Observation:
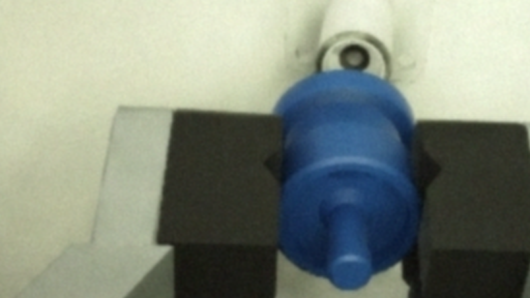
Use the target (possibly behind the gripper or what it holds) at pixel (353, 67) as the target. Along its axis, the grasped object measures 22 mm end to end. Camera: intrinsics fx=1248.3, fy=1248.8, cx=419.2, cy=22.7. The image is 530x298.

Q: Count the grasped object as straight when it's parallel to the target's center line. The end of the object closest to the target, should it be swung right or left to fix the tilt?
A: It should be swung right.
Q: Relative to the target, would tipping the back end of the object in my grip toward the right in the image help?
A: No
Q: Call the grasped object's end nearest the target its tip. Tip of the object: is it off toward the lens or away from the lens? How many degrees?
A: Toward the lens, 3°
